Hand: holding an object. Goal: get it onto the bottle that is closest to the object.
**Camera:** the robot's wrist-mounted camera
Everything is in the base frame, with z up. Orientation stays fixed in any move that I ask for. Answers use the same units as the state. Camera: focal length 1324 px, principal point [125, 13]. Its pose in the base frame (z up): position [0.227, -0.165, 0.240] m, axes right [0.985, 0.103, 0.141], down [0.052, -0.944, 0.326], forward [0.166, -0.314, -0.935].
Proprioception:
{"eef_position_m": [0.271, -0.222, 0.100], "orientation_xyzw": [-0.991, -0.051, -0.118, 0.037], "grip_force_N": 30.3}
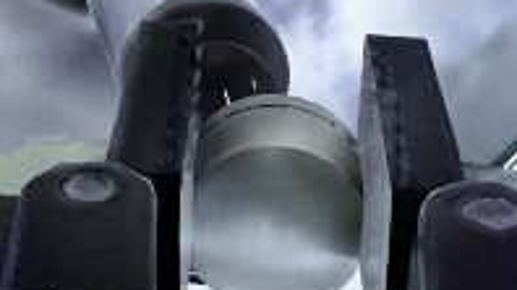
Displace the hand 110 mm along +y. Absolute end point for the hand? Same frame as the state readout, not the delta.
[0.271, -0.112, 0.100]
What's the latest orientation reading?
[-0.991, -0.051, -0.118, 0.037]
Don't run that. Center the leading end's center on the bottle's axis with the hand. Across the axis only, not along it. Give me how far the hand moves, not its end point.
[-0.002, -0.001, 0.000]
